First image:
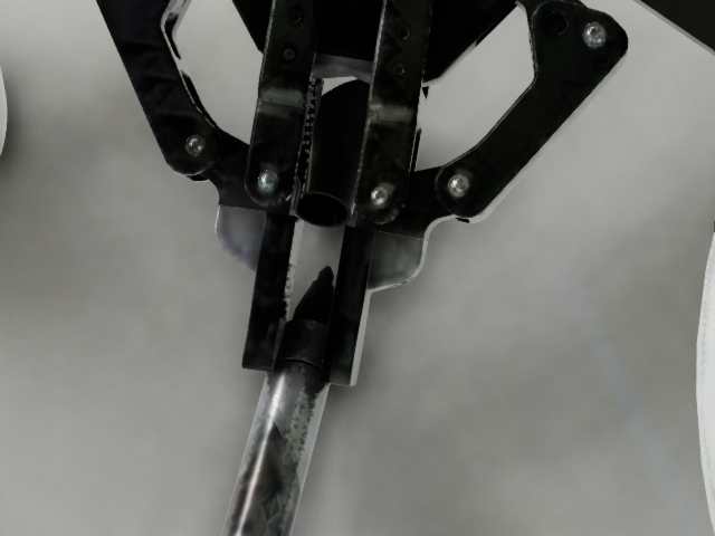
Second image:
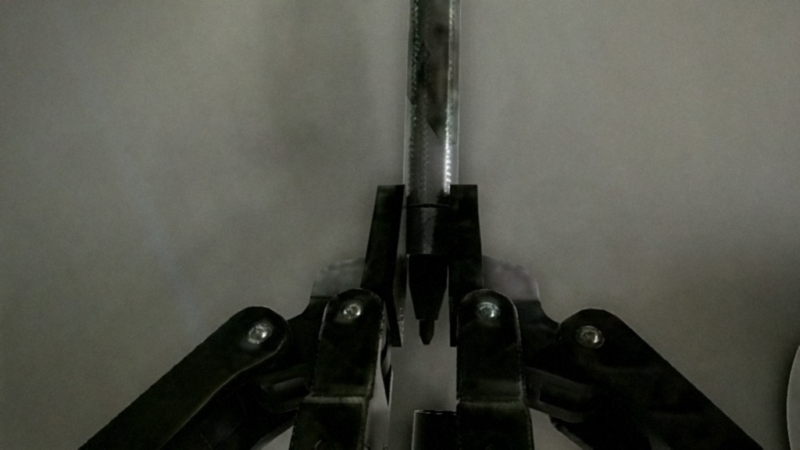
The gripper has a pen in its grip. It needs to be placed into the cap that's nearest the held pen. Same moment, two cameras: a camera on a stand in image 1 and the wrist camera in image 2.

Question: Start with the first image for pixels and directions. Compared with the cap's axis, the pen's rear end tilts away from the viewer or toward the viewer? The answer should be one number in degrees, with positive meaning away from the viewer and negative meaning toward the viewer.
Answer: -8

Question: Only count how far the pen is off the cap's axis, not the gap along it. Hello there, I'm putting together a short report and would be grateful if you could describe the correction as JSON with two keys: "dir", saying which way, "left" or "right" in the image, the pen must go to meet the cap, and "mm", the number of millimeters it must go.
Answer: {"dir": "left", "mm": 5.2}

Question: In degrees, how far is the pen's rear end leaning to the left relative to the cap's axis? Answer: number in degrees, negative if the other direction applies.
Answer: +1
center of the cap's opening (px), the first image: x=321, y=209
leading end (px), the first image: x=328, y=267
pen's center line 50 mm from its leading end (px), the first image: x=286, y=423
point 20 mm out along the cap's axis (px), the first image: x=305, y=274
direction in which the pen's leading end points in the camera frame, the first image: [0.19, -0.74, 0.64]
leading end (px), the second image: x=426, y=345
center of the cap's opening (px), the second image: x=445, y=412
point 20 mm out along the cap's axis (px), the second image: x=446, y=333
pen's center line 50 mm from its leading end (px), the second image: x=430, y=163
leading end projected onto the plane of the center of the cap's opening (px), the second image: x=424, y=411
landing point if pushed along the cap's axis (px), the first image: x=341, y=212
